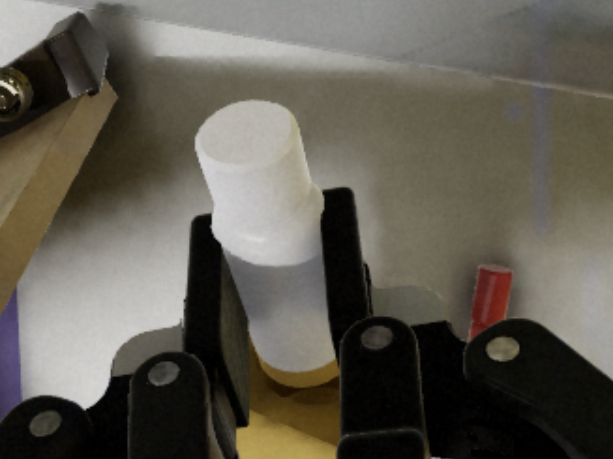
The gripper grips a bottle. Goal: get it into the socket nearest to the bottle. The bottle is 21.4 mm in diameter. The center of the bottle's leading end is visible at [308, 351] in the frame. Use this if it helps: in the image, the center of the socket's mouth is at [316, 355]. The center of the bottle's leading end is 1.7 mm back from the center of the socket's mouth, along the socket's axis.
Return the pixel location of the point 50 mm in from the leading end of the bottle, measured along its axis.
[261, 187]

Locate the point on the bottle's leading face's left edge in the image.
[262, 357]

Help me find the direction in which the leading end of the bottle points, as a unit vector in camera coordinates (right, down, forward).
[0.12, 0.58, 0.80]

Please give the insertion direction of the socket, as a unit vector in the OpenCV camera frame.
[-0.01, 0.62, 0.78]

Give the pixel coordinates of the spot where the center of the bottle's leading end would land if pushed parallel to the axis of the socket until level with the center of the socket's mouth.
[308, 356]

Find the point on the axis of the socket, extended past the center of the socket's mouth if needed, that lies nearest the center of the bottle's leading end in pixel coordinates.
[316, 350]

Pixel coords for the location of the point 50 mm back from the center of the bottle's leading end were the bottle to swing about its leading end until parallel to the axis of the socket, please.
[298, 176]

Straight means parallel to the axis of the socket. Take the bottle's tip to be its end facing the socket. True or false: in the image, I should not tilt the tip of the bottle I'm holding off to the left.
False

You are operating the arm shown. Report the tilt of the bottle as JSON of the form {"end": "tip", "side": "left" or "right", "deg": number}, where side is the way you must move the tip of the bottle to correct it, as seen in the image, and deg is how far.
{"end": "tip", "side": "left", "deg": 8}

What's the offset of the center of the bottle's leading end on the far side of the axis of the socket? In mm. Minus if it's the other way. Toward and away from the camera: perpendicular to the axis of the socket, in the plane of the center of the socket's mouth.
0

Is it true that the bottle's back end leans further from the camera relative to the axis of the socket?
no

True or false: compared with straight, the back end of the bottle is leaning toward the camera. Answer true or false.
true

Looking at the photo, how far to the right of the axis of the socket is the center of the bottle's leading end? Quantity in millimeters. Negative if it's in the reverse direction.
-2

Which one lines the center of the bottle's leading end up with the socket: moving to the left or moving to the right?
right

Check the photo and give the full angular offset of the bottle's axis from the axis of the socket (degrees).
8°
